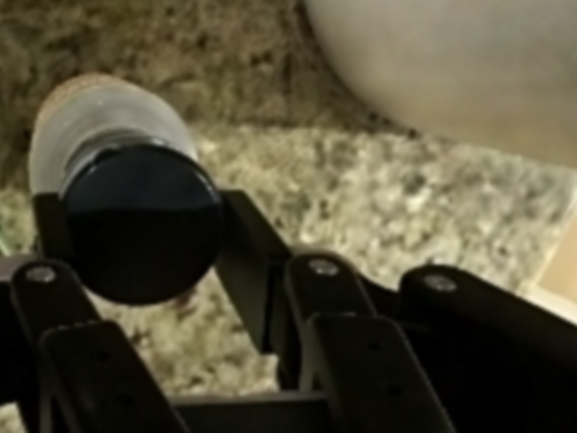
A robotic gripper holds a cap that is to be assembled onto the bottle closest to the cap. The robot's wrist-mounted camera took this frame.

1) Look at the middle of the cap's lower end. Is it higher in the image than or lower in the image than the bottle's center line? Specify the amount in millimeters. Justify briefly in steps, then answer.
Leading end at (132, 210), bottle at (122, 186)
Gap along the axis ≈ 5.5 mm
Pushed straight on, it lands at (130, 204)
Its miss has a component of 18.3 px down in the image
Scale that way ≈ 3.75 px/mm
Offset = 18.3 / 3.75 = 4.9 mm
Answer: Lower, 4.9 mm
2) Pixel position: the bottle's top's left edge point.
(61, 186)
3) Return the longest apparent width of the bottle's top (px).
121 px
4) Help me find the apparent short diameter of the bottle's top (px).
118 px
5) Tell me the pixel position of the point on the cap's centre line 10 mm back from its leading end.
(139, 223)
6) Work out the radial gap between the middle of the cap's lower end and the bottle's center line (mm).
5.4 mm
